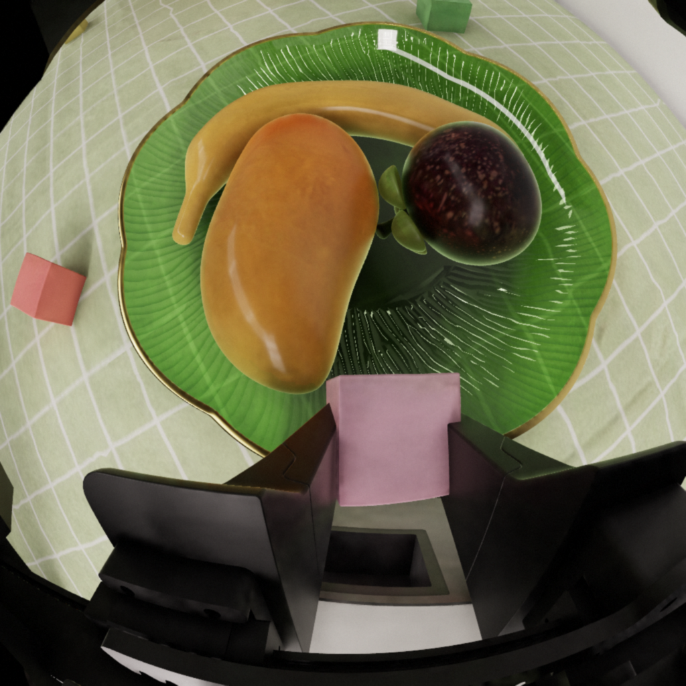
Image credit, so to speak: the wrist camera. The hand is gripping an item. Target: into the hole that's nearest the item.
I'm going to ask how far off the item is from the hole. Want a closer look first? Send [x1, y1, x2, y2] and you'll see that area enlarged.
[190, 280, 530, 620]
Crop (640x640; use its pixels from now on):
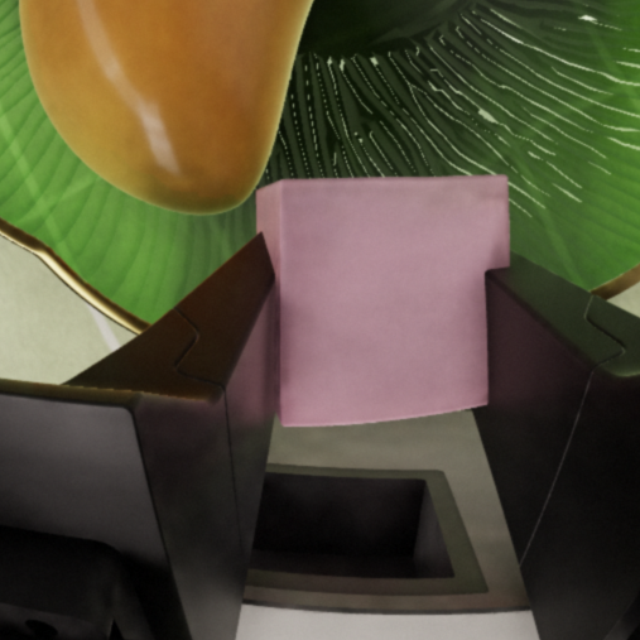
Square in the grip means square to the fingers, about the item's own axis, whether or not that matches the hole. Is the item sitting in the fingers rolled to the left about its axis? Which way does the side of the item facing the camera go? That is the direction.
no
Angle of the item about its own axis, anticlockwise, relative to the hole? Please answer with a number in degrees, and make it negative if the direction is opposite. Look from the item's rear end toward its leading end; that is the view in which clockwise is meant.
11
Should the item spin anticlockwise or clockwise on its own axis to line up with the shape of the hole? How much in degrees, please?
11° clockwise
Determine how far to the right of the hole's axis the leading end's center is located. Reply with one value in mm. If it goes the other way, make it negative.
3
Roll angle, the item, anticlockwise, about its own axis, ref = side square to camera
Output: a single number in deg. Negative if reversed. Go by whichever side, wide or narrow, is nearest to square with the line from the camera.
14
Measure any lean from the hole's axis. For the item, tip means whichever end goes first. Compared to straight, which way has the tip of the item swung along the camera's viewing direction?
Toward the camera
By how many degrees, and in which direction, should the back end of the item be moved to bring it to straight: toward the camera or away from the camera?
2°, toward the camera
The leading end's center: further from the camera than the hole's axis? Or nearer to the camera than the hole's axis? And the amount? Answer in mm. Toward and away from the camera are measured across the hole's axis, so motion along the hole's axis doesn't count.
2 mm further
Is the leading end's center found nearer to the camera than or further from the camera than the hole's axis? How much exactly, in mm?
2 mm further
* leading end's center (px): (369, 389)
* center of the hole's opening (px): (337, 519)
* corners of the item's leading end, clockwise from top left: (259, 371), (430, 359), (508, 406), (280, 430)
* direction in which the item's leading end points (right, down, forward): [0.02, 0.99, -0.15]
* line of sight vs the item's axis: 74°
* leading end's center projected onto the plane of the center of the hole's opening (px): (355, 514)
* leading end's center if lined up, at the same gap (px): (351, 392)
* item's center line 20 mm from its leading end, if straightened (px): (380, 270)
